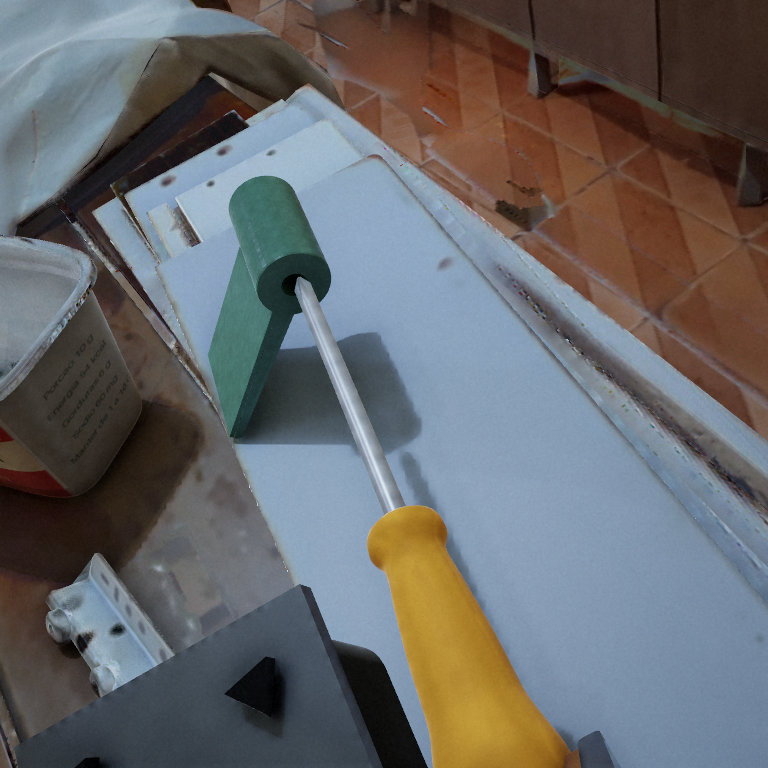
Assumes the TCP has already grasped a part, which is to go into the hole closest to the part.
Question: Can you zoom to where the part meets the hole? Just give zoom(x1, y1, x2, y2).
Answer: zoom(250, 190, 390, 330)
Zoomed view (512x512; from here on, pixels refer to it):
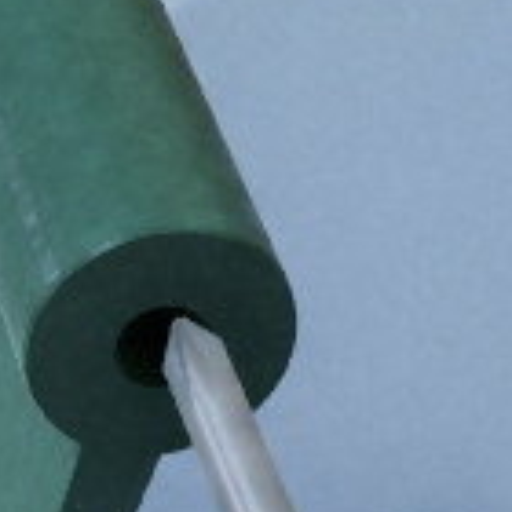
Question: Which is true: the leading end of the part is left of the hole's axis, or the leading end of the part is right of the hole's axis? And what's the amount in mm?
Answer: 1.8 mm right
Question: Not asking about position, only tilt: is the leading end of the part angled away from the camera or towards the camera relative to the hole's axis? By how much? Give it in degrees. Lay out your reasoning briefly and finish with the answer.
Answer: If it were straight, the part would be seen about 39° from end-on
It's seen about 38° from end-on
Its back end leans 39 - 38 = 1° towards the camera, so its leading end points away from the camera
=> 1° away
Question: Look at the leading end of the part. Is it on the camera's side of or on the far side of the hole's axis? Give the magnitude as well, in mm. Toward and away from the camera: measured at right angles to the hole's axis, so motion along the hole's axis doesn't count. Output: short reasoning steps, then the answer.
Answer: Leading end at [177, 319], hole at [163, 347]
Gap along the axis ≈ 3.5 mm
Pushed straight in, it lands at [166, 291]
Its miss has a component of 50.3 px towards the camera
Scale that way ≈ 10.28 px/mm
Offset = 50.3 / 10.28 = 4.9 mm
=> 4.9 mm to the camera's side
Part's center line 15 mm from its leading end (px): [227, 440]
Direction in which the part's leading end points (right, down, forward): [-0.31, -0.66, 0.68]
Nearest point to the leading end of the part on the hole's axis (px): [174, 374]
